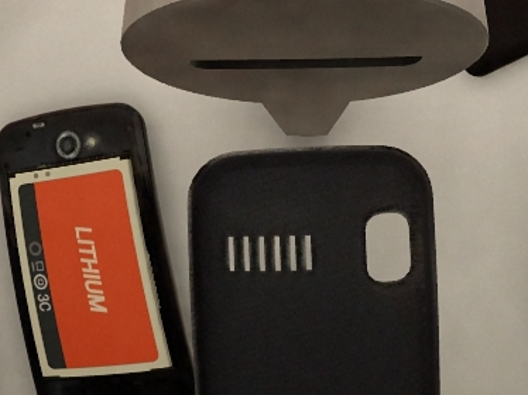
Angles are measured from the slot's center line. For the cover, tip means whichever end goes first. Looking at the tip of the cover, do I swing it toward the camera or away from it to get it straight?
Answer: Away
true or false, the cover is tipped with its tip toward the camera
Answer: true
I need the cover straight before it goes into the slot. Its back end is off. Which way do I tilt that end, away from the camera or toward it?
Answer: Toward the camera.
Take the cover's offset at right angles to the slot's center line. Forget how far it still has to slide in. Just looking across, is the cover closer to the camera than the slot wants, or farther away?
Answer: closer
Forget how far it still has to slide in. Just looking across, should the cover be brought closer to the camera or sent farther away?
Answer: farther away
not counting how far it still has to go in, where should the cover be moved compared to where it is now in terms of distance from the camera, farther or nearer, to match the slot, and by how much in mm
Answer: farther, 2 mm
